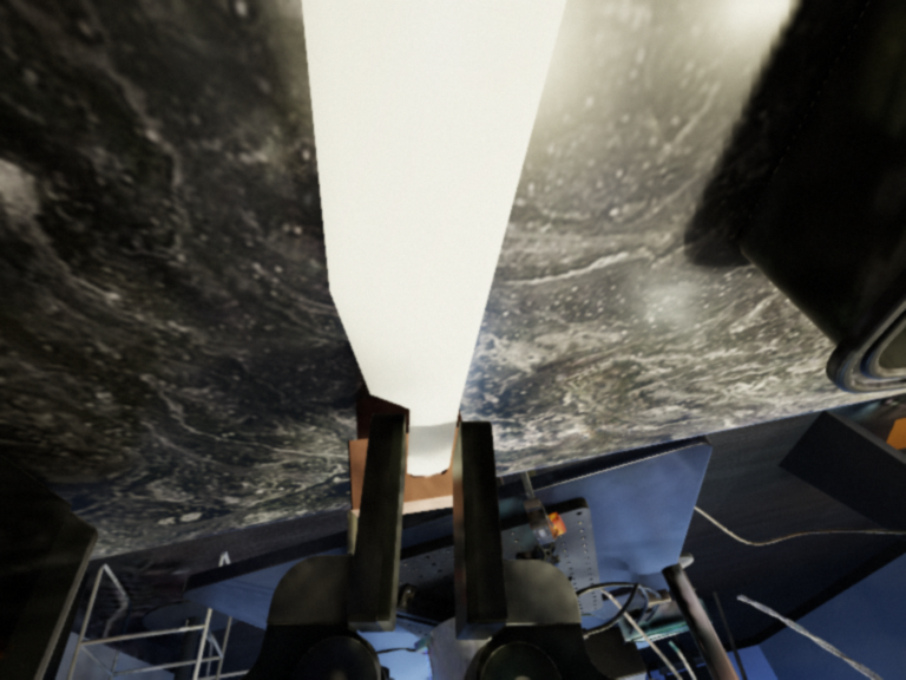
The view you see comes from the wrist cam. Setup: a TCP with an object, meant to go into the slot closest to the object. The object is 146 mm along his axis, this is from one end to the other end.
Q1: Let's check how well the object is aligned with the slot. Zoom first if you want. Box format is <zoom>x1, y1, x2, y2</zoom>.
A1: <zoom>360, 420, 480, 540</zoom>
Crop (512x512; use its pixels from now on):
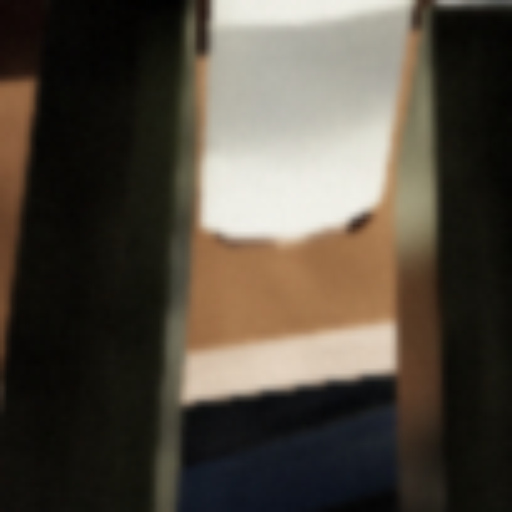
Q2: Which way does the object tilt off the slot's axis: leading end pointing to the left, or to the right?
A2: right
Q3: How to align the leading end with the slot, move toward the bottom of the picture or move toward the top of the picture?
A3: up
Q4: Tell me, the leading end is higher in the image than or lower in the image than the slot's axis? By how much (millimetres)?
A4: lower, 4 mm
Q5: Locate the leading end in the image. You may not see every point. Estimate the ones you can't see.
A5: [292, 226]
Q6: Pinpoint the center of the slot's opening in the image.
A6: [294, 229]
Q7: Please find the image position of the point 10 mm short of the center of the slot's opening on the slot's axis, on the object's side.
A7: [301, 207]
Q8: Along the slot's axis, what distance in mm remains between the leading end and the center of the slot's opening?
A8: Hard to tell from nearly end-on: roughly 13 to 31 mm. A side view would settle it.
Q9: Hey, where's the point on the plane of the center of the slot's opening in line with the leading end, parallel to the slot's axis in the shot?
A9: [277, 278]
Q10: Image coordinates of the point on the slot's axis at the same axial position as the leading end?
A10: [313, 169]
